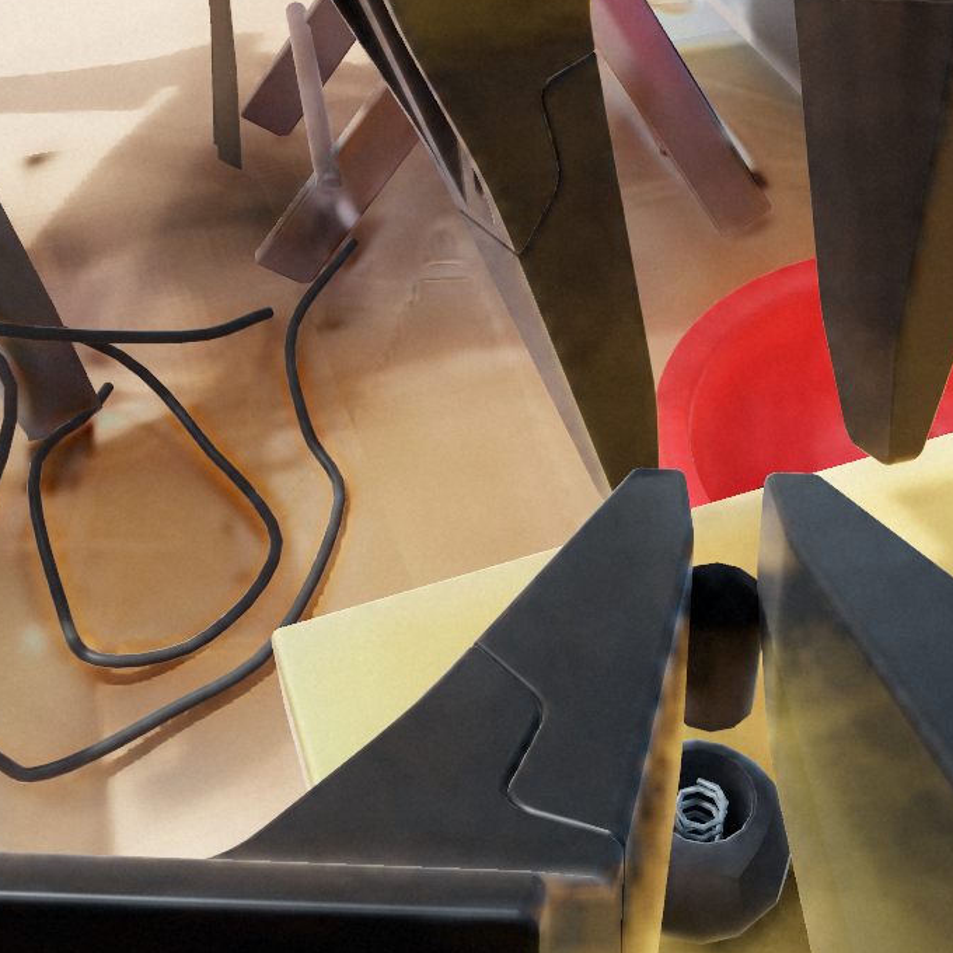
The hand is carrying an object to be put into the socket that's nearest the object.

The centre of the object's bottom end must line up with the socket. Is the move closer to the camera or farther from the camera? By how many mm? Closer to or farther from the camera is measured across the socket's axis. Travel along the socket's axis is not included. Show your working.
Leading end at [708, 697], socket at [702, 794]
Gap along the axis ≈ 13.7 mm
Pushed straight in, it lands at [699, 789]
Its miss has a component of 4.3 px farther from the camera
Scale that way ≈ 9.75 px/mm
Offset = 4.3 / 9.75 = 0.4 mm
Answer: closer, 0.4 mm
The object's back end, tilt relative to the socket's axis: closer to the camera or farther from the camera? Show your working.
If it were straight, the object would be seen about 36° from end-on
It's seen about 40° from end-on
Its back end leans 40 - 36 = 4° farther from the camera, so its leading end points closer to the camera
Answer: farther
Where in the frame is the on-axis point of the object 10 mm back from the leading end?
[716, 616]
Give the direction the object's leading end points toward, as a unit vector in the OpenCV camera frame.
[-0.01, 0.82, 0.57]
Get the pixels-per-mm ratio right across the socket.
11.1
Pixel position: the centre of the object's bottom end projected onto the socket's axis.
[712, 702]
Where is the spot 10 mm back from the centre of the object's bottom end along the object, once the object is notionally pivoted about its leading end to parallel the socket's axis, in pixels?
[716, 622]
